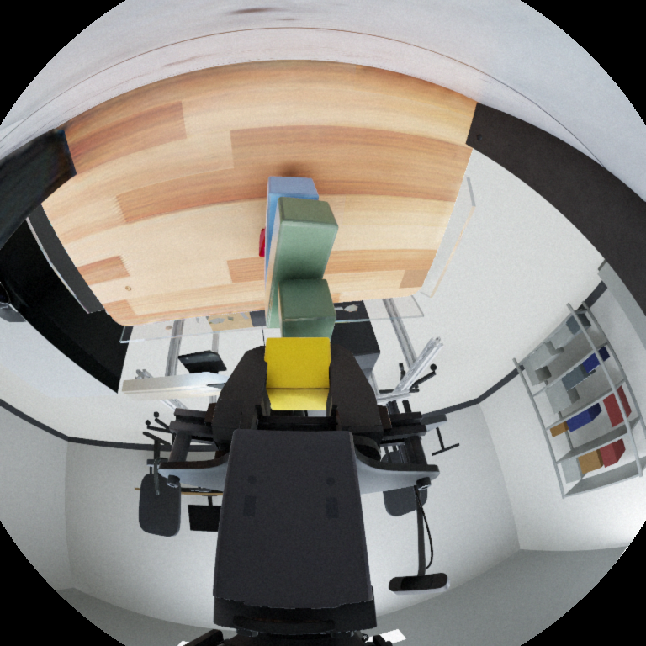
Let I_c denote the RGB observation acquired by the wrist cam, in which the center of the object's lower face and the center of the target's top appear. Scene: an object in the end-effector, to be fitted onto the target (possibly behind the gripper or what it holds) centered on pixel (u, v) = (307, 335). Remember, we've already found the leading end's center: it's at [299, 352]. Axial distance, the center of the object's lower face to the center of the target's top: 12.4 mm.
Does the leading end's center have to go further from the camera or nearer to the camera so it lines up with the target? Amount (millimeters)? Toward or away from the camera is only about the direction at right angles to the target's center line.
4 mm further
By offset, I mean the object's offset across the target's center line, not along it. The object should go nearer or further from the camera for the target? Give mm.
Further, 4 mm.
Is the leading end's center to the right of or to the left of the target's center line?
left
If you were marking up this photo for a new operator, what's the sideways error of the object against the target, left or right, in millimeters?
Left, 6 mm
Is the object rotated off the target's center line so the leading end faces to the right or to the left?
right
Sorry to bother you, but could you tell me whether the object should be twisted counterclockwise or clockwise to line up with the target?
Clockwise
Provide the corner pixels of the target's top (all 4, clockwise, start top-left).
[281, 319], [337, 316], [329, 347], [282, 351]
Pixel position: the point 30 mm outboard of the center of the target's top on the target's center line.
[316, 385]
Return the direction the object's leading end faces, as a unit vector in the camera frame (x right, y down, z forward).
[-0.03, -0.79, 0.61]
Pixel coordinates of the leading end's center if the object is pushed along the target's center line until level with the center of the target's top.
[296, 332]
